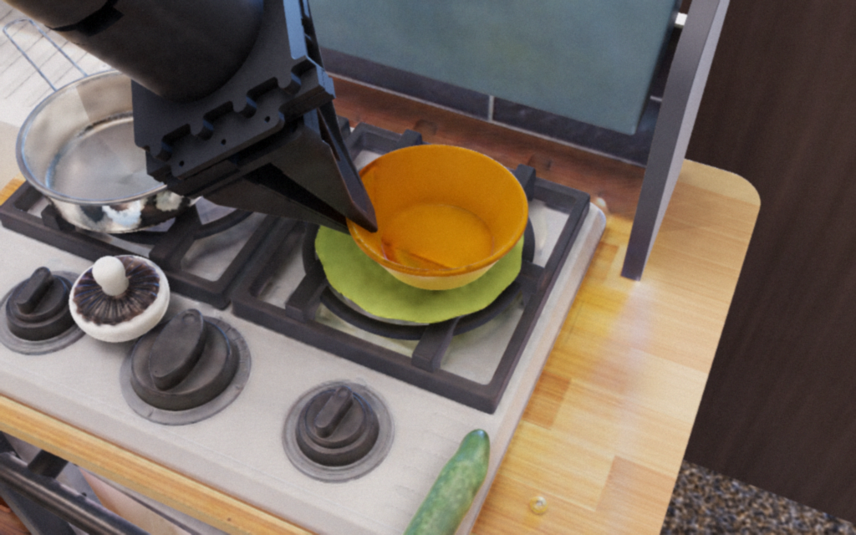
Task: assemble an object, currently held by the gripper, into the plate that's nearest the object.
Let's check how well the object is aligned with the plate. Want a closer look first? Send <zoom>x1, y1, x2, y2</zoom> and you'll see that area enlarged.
<zoom>280, 110, 600, 430</zoom>
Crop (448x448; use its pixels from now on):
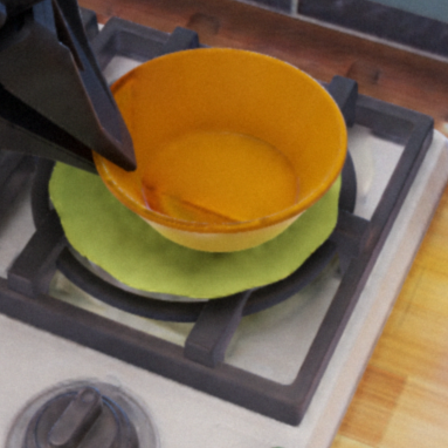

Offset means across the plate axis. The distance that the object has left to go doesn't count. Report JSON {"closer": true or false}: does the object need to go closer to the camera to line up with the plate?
{"closer": false}

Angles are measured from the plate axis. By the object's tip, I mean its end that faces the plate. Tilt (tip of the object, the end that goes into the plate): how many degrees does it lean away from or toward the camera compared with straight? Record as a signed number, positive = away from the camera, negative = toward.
-4°

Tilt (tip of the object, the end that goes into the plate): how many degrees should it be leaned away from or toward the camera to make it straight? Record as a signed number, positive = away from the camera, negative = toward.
4°

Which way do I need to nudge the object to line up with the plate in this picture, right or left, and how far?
Left, 5.6 mm

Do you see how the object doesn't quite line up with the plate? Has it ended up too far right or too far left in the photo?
It's ended up too far right.

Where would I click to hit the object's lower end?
(219, 192)

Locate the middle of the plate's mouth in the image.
(202, 174)

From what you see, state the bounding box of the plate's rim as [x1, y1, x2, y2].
[84, 89, 319, 269]

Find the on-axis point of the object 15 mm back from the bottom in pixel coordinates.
(219, 158)

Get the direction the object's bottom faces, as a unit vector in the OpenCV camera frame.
[0.02, 0.68, 0.73]

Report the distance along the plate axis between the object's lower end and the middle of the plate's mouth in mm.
11.0 mm

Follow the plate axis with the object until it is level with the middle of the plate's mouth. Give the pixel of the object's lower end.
(219, 213)

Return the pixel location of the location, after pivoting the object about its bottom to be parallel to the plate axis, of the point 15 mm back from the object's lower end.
(219, 161)
